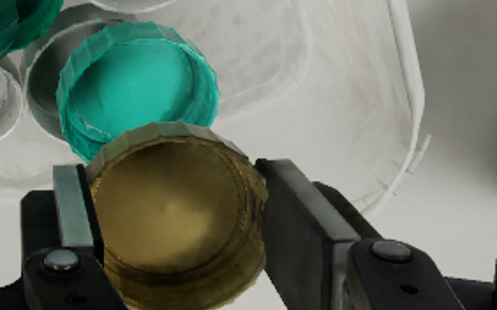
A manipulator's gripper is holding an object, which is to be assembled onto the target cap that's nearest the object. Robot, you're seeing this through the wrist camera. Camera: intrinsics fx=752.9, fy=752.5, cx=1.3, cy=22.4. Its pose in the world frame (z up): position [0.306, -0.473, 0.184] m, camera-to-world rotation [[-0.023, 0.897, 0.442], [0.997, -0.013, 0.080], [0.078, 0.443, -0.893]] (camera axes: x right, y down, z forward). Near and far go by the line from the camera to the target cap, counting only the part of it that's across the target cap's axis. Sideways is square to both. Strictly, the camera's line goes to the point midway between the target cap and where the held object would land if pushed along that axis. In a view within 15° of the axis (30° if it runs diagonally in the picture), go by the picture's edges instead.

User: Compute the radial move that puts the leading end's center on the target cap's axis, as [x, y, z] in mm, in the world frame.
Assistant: [-3.4, 2.3, 0.0]
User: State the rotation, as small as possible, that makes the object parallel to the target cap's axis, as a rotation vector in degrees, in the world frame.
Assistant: [-6, 14, 0]
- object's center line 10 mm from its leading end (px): (175, 227)
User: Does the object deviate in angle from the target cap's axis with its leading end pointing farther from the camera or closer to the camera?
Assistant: farther
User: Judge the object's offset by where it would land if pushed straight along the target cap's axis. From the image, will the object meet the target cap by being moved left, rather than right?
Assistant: No
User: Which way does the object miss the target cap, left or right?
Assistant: left
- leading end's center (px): (165, 205)
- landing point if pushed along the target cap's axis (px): (130, 121)
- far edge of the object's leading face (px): (198, 281)
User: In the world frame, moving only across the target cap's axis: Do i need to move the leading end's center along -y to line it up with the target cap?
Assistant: no
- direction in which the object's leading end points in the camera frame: [0.02, -0.21, 0.98]
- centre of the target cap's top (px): (141, 110)
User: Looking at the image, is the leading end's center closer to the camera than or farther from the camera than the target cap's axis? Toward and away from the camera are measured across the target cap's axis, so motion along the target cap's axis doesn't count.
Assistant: farther
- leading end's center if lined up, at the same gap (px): (178, 192)
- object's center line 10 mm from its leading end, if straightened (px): (178, 237)
